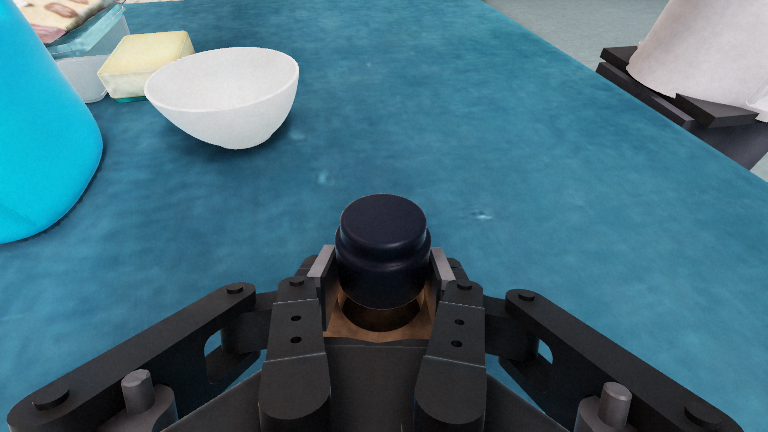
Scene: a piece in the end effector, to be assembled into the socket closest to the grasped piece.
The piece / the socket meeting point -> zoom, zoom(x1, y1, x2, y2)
zoom(300, 160, 490, 350)
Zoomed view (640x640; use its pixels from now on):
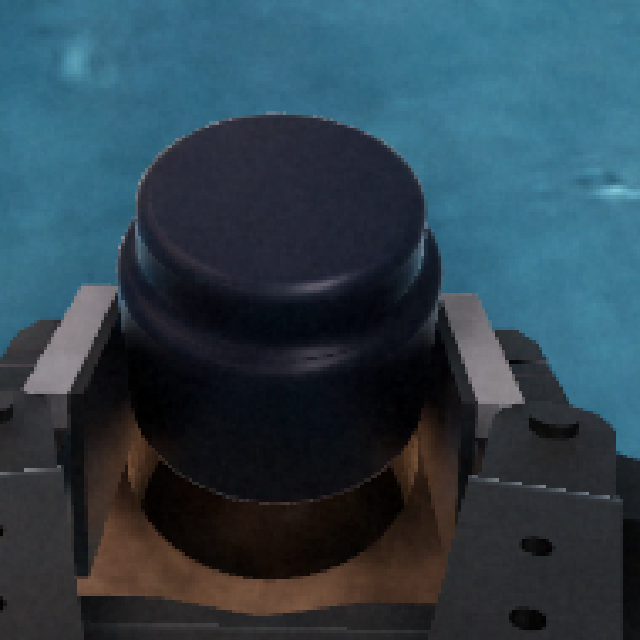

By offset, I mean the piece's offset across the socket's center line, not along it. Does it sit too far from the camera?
Yes.

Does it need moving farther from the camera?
No.

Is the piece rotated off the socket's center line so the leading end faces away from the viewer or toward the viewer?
toward
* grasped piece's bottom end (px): (277, 389)
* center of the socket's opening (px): (272, 441)
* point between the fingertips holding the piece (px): (277, 371)
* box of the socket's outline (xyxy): [127, 325, 417, 580]
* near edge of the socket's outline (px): (273, 580)
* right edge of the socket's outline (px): (417, 440)
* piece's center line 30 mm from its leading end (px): (280, 221)
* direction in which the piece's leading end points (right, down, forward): [-0.02, 0.79, 0.62]
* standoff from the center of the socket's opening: 9 mm
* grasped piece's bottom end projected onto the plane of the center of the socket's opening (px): (277, 427)
